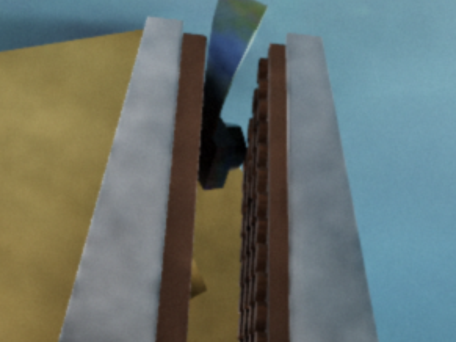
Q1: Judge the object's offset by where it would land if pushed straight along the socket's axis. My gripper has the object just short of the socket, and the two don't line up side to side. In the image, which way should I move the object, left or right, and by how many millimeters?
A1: Left, 3.7 mm
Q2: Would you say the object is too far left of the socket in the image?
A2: No
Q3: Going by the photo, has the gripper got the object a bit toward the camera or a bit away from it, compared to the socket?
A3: A bit away from the camera, 4.8 mm.
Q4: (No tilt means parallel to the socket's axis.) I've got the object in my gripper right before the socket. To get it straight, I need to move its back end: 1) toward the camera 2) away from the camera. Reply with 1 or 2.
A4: 1
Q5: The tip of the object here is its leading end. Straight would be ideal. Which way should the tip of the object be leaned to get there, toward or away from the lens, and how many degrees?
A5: Away from the lens, 5°
